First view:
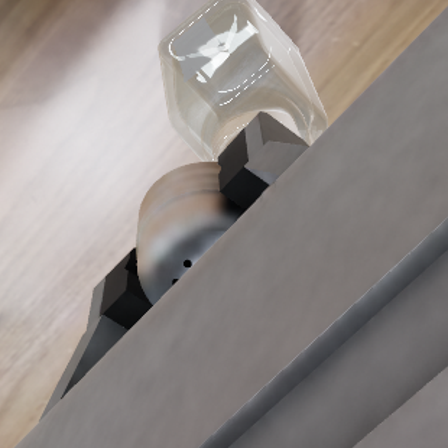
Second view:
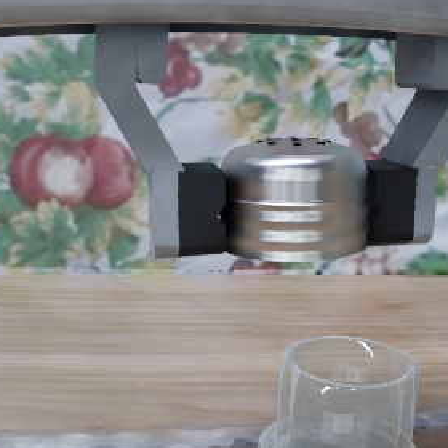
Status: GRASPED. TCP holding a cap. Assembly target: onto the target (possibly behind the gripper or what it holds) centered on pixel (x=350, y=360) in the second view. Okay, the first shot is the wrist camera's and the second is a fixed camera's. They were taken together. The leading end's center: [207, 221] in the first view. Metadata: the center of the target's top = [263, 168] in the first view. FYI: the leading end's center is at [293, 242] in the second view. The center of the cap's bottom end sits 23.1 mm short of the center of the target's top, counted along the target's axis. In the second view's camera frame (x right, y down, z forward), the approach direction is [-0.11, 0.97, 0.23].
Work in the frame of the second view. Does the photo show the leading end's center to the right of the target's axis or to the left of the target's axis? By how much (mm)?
14.5 mm left
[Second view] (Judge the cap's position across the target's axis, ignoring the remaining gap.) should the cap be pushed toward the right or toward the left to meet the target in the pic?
toward the right
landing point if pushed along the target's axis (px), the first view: [201, 173]
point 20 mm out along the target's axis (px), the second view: [359, 271]
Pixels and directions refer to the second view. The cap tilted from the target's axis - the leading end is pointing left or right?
right
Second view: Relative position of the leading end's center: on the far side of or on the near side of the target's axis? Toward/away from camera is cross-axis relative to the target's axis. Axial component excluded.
far side
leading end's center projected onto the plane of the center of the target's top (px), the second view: [286, 342]
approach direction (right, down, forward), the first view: [-0.07, -0.31, 0.95]
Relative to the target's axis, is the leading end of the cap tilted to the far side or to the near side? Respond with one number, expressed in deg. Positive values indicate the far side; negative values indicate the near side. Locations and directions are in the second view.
1.4
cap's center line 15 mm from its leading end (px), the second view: [293, 173]
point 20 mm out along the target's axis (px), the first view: [274, 208]
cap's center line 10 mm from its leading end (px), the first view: [208, 248]
